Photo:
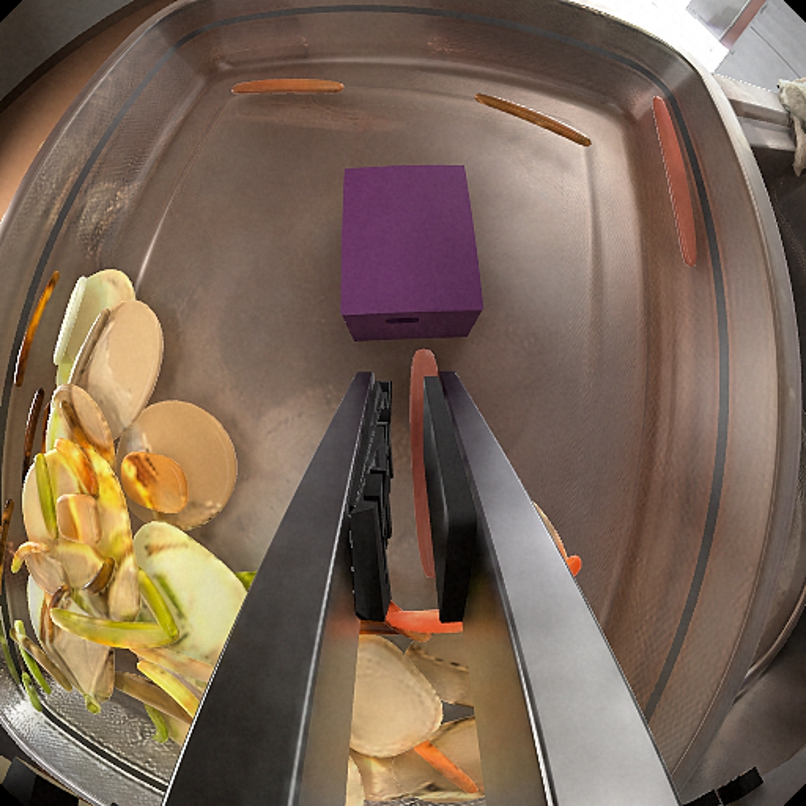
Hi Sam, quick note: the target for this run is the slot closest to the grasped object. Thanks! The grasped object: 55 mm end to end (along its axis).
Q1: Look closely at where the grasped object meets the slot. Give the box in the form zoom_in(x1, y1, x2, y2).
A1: zoom_in(340, 260, 500, 420)
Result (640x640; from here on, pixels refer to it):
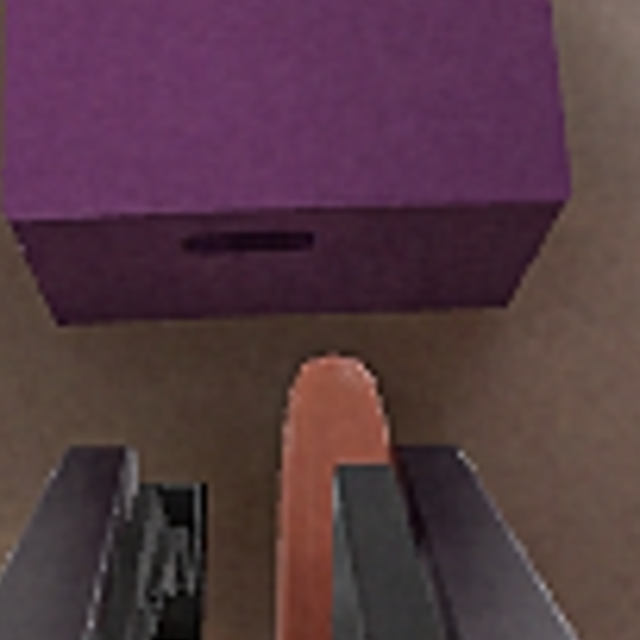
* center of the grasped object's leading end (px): (331, 356)
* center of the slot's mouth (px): (250, 242)
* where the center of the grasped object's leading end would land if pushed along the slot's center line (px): (324, 232)
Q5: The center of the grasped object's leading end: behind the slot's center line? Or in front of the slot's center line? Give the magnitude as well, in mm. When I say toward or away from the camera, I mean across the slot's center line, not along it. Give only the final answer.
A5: 1.4 mm in front
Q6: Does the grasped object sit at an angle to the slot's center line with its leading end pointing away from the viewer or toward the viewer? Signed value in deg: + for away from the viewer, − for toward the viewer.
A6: -1.2
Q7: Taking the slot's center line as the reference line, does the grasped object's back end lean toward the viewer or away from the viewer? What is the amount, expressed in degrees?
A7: 1.2° away
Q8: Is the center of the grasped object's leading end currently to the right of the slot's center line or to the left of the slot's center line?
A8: right
